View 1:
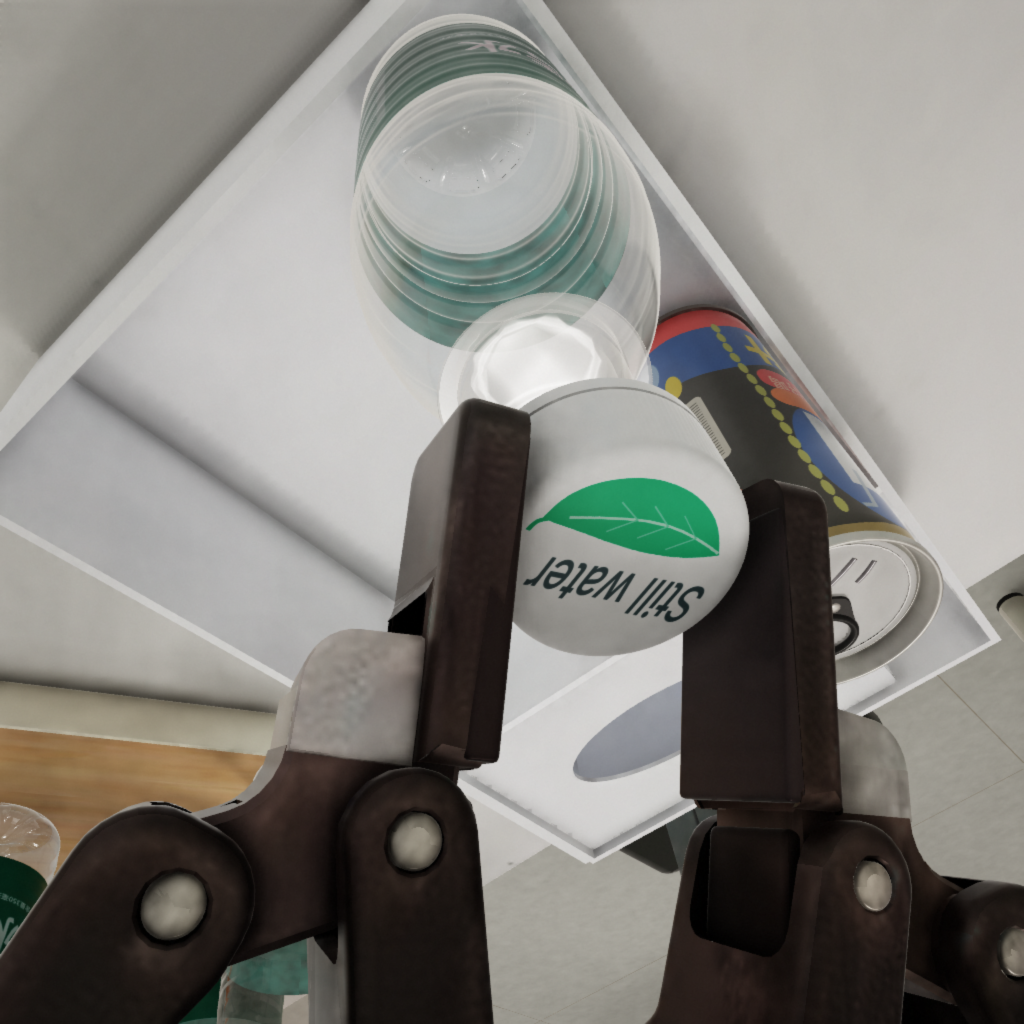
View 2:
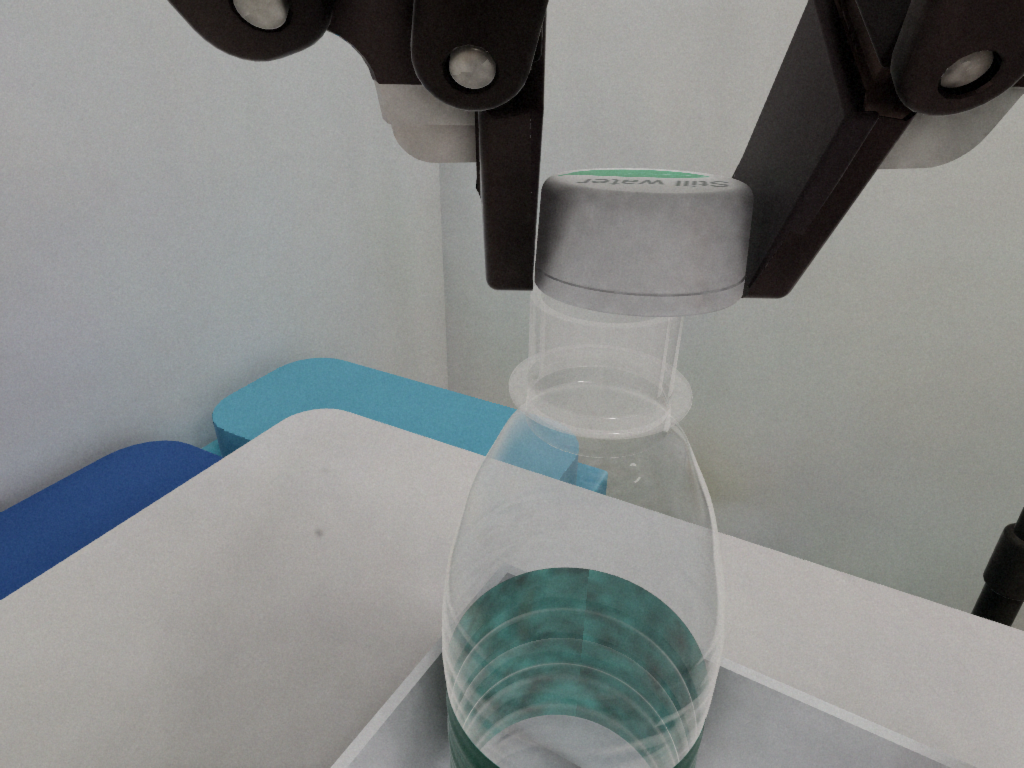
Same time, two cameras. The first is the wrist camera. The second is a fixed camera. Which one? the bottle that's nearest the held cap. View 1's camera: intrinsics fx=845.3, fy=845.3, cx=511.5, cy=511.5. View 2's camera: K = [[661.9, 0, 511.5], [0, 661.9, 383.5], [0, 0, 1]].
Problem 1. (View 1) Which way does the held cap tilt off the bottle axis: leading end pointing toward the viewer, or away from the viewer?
Away
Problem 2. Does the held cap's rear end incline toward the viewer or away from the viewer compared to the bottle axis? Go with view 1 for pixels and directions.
Toward
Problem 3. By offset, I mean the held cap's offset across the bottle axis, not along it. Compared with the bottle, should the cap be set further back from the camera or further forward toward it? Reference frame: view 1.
Further forward
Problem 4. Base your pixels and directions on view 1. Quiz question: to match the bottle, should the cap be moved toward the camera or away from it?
Toward it
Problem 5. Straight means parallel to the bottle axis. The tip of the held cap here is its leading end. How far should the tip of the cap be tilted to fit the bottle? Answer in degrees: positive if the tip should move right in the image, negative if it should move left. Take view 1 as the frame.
+3°
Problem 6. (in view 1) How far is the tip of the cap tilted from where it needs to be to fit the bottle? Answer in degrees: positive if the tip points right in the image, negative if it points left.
-3°
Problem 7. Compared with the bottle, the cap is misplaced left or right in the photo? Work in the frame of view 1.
Right
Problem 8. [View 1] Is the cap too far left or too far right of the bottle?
right
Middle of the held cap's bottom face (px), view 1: (592, 490)
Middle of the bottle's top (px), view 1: (565, 461)
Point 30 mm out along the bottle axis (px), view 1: (614, 622)
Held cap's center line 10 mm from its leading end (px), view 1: (611, 532)
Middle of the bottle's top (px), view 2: (607, 295)
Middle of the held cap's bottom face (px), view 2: (636, 284)
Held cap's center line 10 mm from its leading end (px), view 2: (642, 221)
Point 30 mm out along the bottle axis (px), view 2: (624, 98)
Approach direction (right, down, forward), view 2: [-0.01, 0.87, 0.49]
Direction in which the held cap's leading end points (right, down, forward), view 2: [-0.02, 0.91, 0.42]
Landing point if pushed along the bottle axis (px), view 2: (634, 299)
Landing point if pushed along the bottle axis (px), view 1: (589, 478)
